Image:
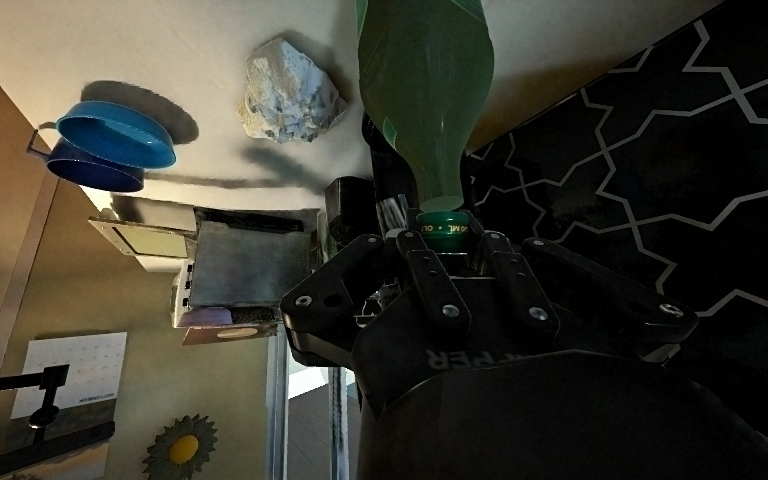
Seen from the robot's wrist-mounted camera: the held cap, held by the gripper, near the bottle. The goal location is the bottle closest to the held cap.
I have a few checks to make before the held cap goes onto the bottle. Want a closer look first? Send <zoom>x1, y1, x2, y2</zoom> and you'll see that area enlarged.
<zoom>390, 170, 490, 270</zoom>
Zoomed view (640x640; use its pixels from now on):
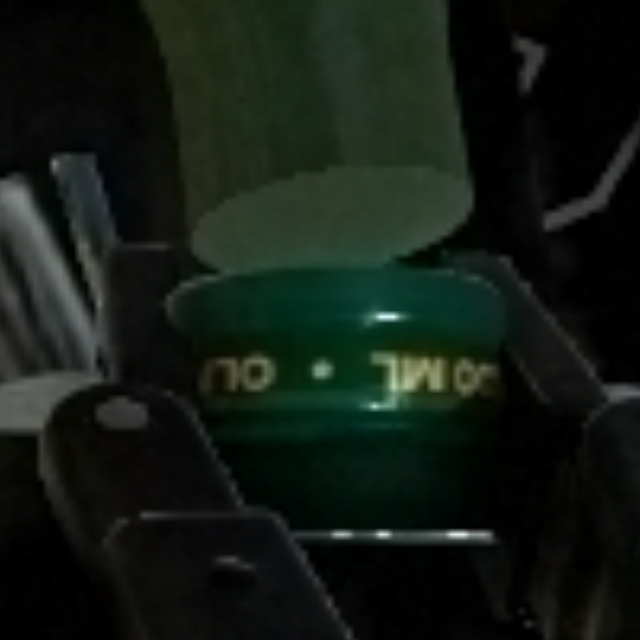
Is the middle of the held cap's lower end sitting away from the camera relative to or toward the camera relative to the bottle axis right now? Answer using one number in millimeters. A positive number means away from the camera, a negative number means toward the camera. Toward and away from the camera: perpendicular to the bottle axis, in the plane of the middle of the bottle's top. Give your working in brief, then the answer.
Leading end at (330, 292), bottle at (329, 225)
Gap along the axis ≈ 3.9 mm
Pushed straight on, it lands at (325, 253)
Its miss has a component of 26.8 px away from the camera
Scale that way ≈ 3.92 px/mm
Offset = 26.8 / 3.92 = 6.8 mm
Final answer: 6.8
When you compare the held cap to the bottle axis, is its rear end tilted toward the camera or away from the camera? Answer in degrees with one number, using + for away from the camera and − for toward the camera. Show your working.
If it were straight, the held cap would be seen about 71° from end-on
It's seen about 80° from end-on
Its rear end leans 80 - 71 = 9° away from the camera, so its leading end points toward the camera
Final answer: 9
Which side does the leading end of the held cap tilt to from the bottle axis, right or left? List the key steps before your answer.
Leading end at (330, 292)
20 mm back along its center line: (329, 504)
If it were straight, that would be at (359, 498)
The difference has a component of 31.4 px left
At about 11.16 px/mm, that's 31.4 / 11.16 = 2.8 mm
Its rear end leans asin(2.8 / 20) = 8° that way, so its leading end points right
Final answer: Right
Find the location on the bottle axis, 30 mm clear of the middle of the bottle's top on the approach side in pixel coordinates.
(375, 549)
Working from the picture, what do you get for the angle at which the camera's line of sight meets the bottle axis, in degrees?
68°
